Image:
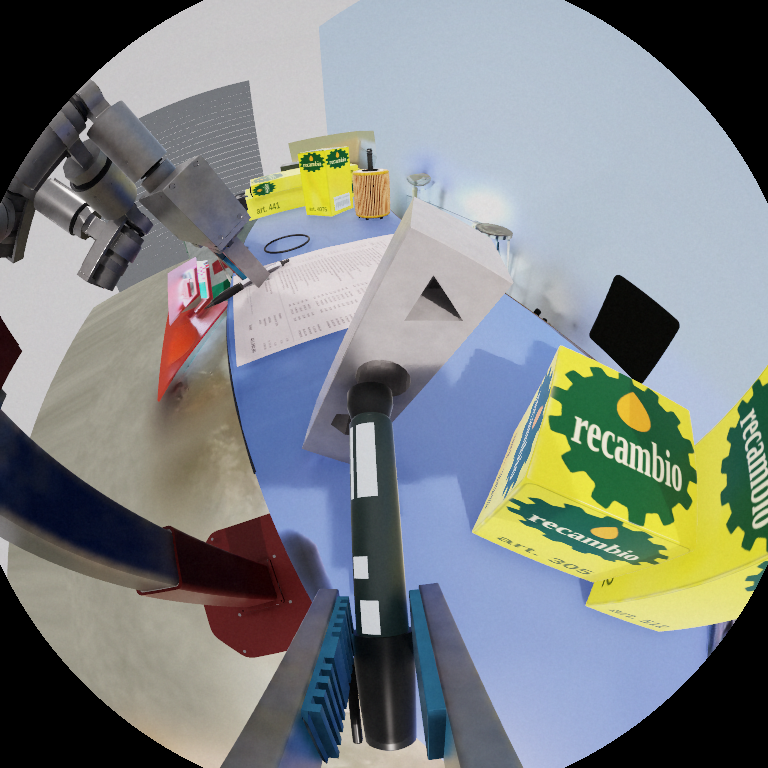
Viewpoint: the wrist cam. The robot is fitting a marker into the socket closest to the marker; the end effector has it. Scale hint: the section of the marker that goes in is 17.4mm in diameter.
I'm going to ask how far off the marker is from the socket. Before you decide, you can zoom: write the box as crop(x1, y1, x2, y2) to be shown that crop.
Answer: crop(220, 320, 490, 590)
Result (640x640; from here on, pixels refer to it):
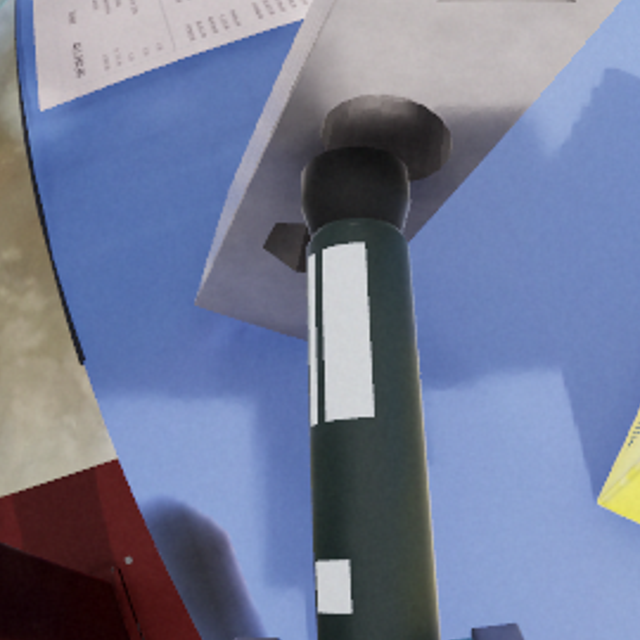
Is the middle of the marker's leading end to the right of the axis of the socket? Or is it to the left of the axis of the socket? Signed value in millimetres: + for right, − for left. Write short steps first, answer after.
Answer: Leading end at (354, 166), socket at (386, 141)
Gap along the axis ≈ 1.3 mm
Pushed straight in, it lands at (355, 160)
Its miss has a component of 26.9 px left
Scale that way ≈ 6.09 px/mm
Offset = 26.9 / 6.09 = 4.4 mm
Answer: -4.4
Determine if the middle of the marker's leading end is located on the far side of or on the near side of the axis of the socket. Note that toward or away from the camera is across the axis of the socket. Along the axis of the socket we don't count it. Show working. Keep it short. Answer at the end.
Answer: Leading end at (354, 166), socket at (386, 141)
Gap along the axis ≈ 1.3 mm
Pushed straight in, it lands at (355, 160)
Its miss has a component of 24.0 px to the far side
Scale that way ≈ 3.94 px/mm
Offset = 24.0 / 3.94 = 6.1 mm
Answer: Far side
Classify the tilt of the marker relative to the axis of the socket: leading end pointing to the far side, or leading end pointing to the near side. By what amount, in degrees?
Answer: Near side, 5 deg
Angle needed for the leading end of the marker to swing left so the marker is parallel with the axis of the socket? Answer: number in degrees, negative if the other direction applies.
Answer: -11
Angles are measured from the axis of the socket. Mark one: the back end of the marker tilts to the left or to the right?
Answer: right
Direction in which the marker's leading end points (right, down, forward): [-0.06, -0.82, 0.56]
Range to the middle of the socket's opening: 11.2 cm
